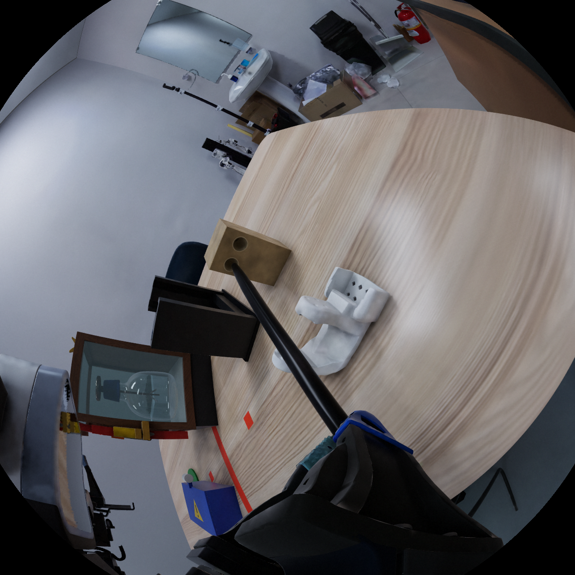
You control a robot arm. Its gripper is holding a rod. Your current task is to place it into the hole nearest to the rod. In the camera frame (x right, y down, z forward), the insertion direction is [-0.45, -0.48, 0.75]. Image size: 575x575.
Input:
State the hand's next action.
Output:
Shift the rod 0.32 cm toward the bottom of the picture. Then push it straight in.
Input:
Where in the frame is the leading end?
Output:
[234, 265]
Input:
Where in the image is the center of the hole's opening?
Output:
[231, 264]
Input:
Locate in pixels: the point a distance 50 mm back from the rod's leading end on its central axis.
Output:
[247, 287]
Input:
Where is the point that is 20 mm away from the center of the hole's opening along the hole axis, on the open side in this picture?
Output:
[236, 272]
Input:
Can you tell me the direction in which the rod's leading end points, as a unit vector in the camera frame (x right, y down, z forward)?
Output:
[-0.43, -0.48, 0.76]
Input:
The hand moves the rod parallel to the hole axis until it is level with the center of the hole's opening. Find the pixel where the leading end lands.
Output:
[232, 262]
